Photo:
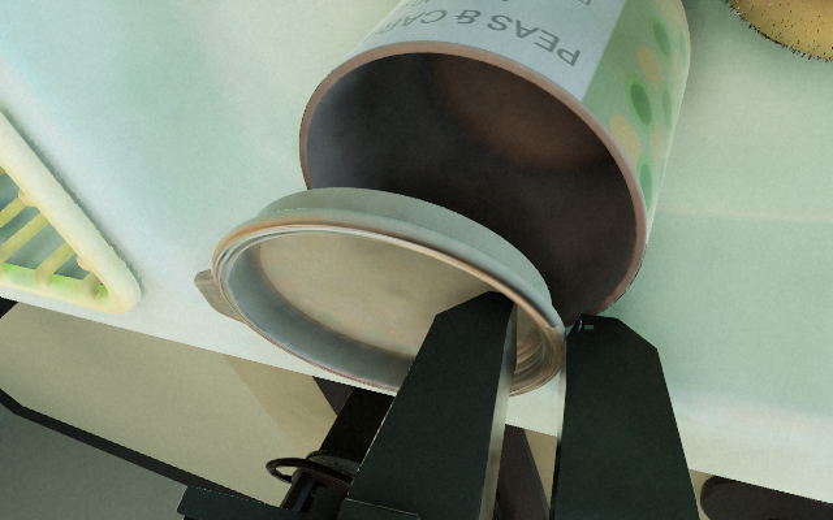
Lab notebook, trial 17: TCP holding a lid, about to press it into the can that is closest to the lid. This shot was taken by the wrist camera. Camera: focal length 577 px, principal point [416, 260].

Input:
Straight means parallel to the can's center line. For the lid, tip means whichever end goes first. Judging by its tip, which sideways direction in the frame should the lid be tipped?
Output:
Right
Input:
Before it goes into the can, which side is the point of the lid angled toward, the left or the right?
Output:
It's angled toward the left.
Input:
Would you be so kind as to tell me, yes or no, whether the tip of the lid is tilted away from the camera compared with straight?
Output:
No
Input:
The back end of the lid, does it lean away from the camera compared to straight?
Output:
Yes
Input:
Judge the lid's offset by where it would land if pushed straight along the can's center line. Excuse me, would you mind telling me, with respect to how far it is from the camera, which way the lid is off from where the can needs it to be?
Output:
Too far from the camera
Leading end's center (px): [396, 288]
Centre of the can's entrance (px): [455, 215]
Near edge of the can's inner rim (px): [534, 83]
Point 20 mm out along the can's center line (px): [409, 299]
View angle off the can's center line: 47.3°
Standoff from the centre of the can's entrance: 7.7 mm
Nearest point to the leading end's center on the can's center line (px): [439, 245]
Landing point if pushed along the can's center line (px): [412, 260]
